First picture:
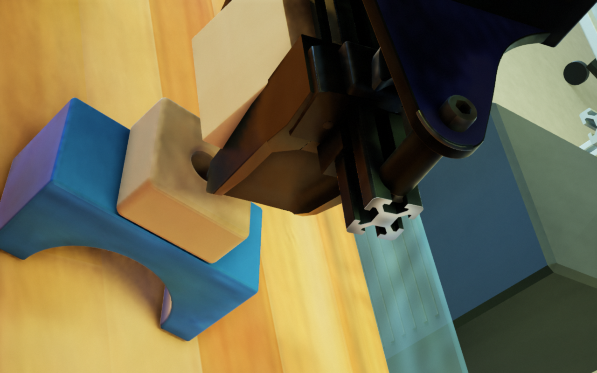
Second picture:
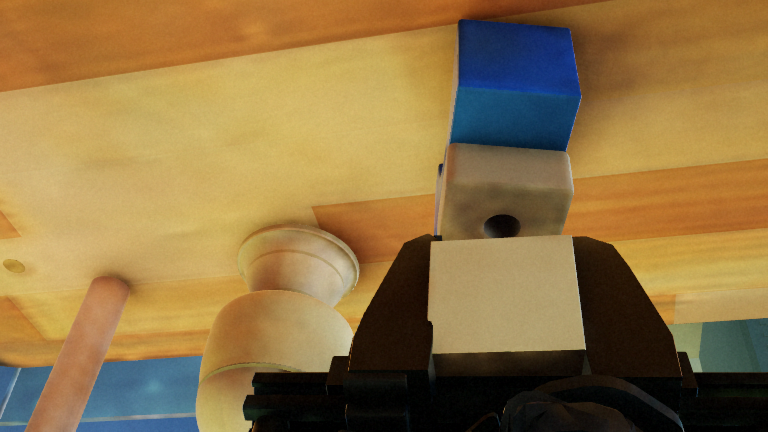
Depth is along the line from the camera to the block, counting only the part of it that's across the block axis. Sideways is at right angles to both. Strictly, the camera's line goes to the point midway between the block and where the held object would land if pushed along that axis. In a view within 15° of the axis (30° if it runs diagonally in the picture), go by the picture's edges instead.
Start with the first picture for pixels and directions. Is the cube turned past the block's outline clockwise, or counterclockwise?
counterclockwise

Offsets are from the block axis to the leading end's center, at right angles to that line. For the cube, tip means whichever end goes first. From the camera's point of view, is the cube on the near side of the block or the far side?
The near side.

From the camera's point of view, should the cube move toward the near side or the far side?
Toward the far side.

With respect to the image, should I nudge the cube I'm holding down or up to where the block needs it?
down

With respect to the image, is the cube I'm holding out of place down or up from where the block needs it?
up

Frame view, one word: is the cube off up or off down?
up
